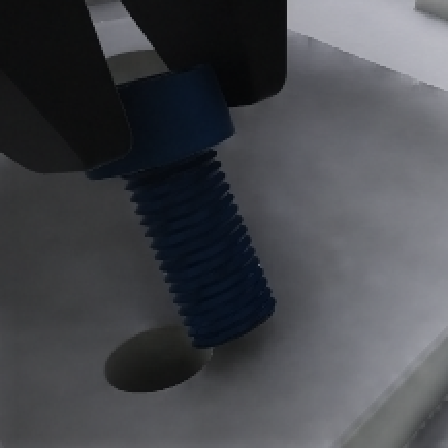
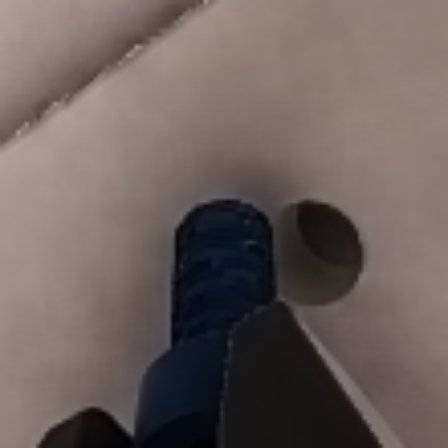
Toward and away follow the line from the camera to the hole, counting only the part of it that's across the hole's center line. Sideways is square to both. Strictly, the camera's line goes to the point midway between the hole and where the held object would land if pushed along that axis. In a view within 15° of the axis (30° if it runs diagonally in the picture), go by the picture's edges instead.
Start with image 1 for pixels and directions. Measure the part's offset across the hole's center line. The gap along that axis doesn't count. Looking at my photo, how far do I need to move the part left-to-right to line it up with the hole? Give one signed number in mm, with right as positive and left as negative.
-6.7 mm
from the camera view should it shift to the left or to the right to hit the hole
to the left
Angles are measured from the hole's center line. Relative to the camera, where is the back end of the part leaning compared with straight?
Away from the camera
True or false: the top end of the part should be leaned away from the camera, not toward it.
False
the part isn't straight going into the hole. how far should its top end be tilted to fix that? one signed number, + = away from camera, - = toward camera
-23°
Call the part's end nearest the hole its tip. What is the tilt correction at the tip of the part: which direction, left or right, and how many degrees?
Left, 17°
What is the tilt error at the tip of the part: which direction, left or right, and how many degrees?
Right, 17°
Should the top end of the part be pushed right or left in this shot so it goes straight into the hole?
Right.
